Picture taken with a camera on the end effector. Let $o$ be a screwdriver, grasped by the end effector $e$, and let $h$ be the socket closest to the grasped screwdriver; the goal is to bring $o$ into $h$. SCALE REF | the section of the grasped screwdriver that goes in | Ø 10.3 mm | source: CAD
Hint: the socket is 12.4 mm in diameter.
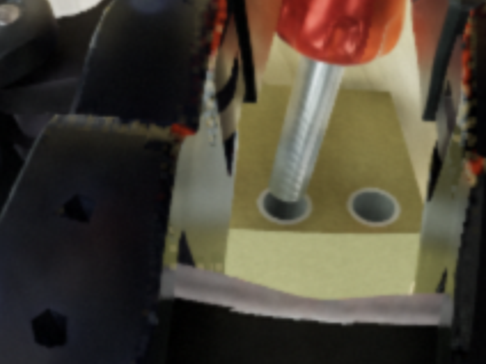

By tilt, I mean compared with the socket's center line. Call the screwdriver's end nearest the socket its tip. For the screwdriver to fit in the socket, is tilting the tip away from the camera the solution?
No

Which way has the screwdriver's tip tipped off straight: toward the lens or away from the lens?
Away from the lens, by 2.6°.

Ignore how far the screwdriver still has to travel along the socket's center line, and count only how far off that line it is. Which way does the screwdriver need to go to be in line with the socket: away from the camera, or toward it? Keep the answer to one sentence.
It needs to go away from the camera.

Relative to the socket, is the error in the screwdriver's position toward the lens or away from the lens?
Toward the lens

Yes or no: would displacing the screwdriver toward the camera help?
No

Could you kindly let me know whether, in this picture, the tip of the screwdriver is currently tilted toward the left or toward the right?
The tip is tilted toward the left.
